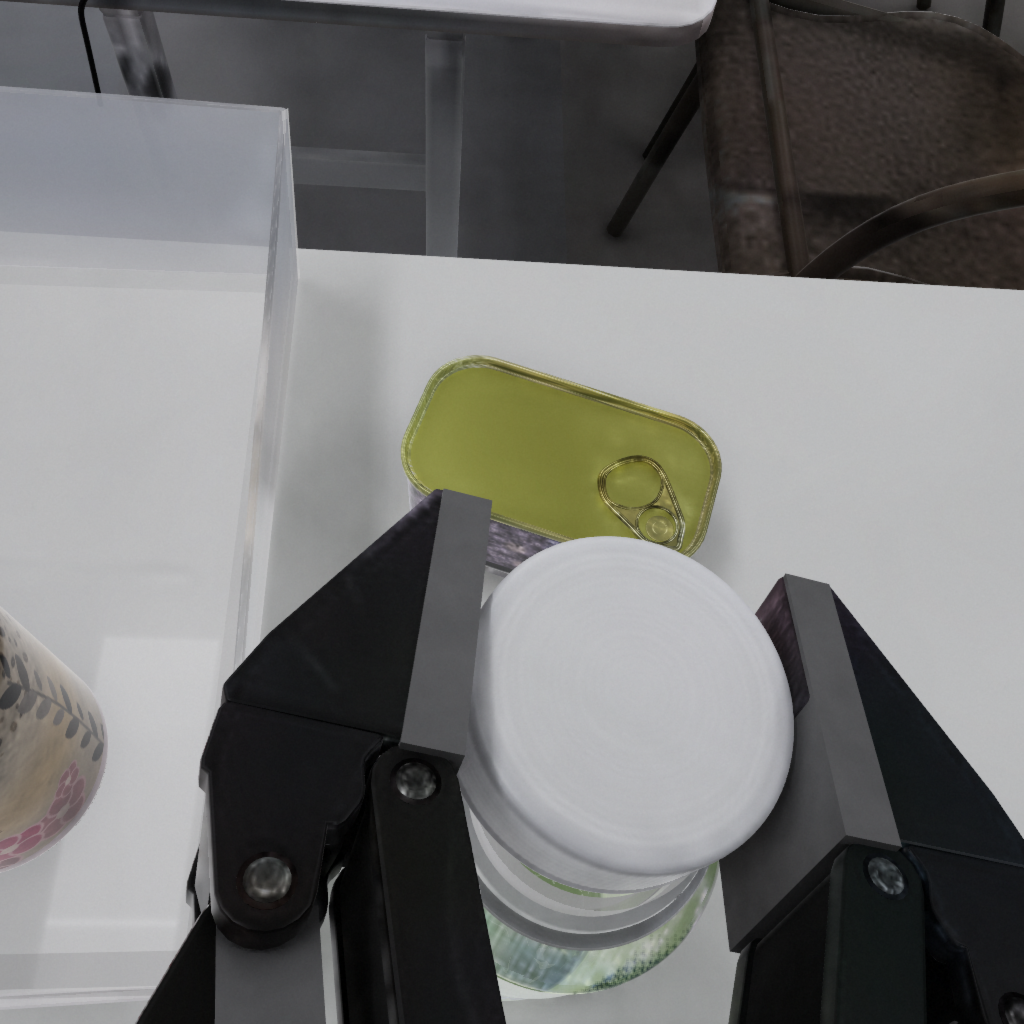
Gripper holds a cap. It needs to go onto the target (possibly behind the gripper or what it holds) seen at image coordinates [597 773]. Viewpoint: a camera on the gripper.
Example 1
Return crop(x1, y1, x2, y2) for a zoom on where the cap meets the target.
crop(290, 494, 820, 1024)
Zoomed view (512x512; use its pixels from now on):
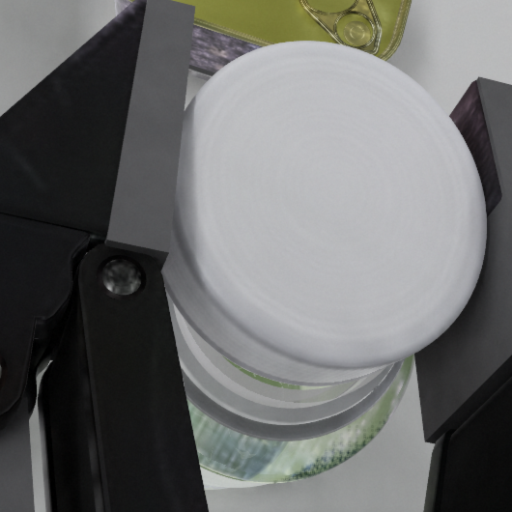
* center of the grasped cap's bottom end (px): [301, 217]
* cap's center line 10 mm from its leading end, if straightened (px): [316, 195]
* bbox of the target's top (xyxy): [174, 152, 419, 403]

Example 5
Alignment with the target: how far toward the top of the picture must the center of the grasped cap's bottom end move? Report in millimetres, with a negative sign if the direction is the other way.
-2.5

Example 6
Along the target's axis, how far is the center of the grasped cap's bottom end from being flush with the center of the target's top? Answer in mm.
Hard to tell when looking along the axis: probably 13 to 27 mm. A look from the side would settle it.

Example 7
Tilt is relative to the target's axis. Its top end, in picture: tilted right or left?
right

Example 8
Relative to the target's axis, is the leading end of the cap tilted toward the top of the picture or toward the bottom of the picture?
down
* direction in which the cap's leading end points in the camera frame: [-0.24, 0.47, 0.85]
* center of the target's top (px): [297, 270]
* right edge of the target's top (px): [418, 272]
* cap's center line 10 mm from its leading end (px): [329, 193]
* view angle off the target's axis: 14.9°
